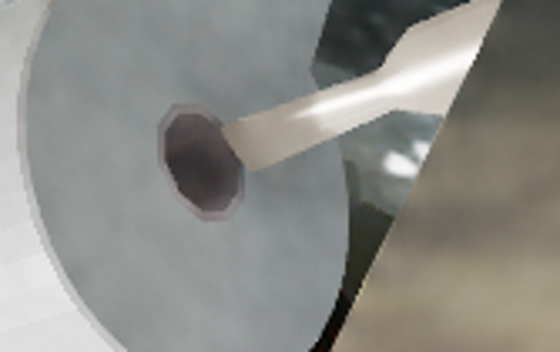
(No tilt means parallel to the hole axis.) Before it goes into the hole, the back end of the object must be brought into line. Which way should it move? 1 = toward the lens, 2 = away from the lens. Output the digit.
1

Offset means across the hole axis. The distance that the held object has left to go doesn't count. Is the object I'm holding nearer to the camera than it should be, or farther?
It's farther than it should be.

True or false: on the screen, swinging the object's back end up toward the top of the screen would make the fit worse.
True

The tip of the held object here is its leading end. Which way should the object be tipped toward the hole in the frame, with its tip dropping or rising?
rising
